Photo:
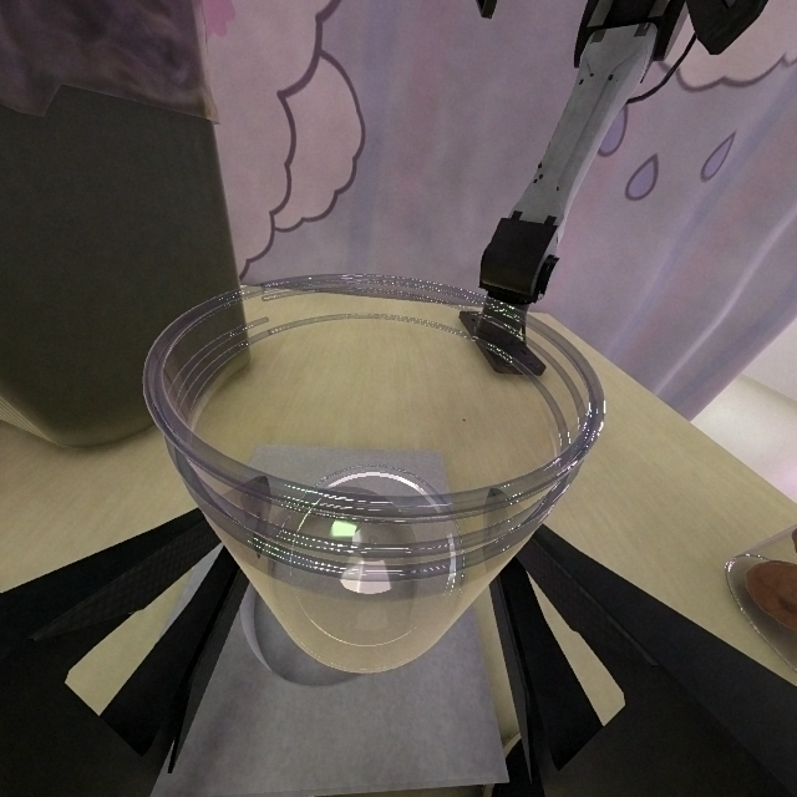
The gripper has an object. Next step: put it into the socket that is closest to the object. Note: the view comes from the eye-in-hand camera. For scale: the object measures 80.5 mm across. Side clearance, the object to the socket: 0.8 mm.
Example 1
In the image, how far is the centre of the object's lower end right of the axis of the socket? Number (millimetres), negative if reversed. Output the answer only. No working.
16.1
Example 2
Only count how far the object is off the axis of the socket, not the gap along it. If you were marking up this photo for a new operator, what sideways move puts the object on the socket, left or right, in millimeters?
Left, 16.1 mm
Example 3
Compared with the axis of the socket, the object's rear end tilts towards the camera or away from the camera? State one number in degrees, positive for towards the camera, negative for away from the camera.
1
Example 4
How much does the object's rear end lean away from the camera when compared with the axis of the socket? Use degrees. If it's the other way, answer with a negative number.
-1
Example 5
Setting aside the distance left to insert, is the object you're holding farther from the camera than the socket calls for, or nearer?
Nearer
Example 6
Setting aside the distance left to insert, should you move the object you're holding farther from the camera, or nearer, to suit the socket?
Farther
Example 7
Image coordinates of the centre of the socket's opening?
[336, 561]
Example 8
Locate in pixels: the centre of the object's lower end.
[372, 543]
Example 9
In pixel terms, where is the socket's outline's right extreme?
[419, 552]
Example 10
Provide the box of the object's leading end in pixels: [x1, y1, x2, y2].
[279, 470, 458, 665]
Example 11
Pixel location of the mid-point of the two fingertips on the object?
[376, 498]
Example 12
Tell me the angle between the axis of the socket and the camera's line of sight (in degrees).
21 degrees
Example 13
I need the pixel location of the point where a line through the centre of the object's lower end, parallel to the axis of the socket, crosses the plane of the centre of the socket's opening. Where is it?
[370, 562]
